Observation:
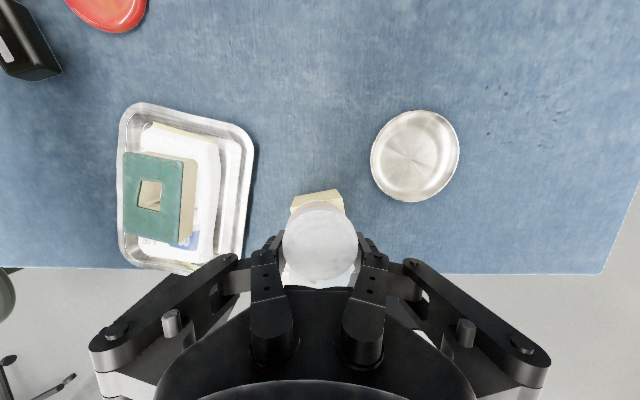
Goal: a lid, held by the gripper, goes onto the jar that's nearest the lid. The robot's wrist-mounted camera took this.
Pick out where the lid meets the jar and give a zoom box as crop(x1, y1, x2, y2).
crop(210, 110, 470, 370)
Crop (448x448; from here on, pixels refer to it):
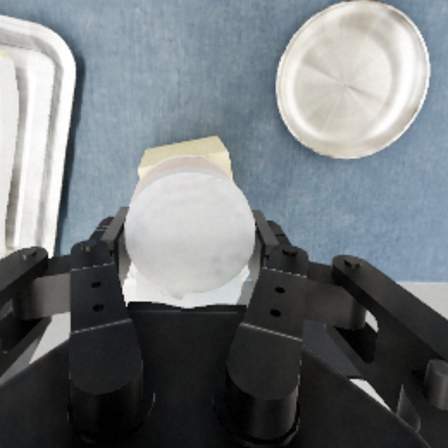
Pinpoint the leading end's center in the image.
(190, 225)
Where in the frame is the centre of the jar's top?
(189, 284)
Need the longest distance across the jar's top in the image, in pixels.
108
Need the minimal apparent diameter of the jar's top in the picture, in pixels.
94
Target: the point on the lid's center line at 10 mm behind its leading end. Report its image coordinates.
(189, 236)
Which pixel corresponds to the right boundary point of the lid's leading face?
(251, 221)
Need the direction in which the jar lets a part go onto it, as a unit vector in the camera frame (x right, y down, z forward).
[-0.04, -0.23, 0.97]
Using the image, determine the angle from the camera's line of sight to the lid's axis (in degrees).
25
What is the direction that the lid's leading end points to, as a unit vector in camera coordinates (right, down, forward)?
[0.01, -0.22, 0.97]
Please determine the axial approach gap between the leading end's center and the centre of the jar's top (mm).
2.3
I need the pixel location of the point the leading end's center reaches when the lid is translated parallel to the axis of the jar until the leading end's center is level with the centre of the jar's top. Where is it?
(189, 223)
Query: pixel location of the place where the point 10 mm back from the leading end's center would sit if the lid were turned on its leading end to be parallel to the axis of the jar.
(191, 236)
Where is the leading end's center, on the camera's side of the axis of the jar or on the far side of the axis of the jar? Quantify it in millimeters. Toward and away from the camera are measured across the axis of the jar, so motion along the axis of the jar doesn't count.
30.0 mm to the camera's side
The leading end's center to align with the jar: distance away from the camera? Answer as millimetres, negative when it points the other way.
+30.0
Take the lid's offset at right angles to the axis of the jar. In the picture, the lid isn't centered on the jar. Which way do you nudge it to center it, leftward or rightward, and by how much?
Leftward, 2.5 mm
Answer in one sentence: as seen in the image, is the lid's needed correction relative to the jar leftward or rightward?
Its needed correction is leftward.
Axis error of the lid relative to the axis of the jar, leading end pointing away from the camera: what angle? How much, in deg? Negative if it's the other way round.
+1
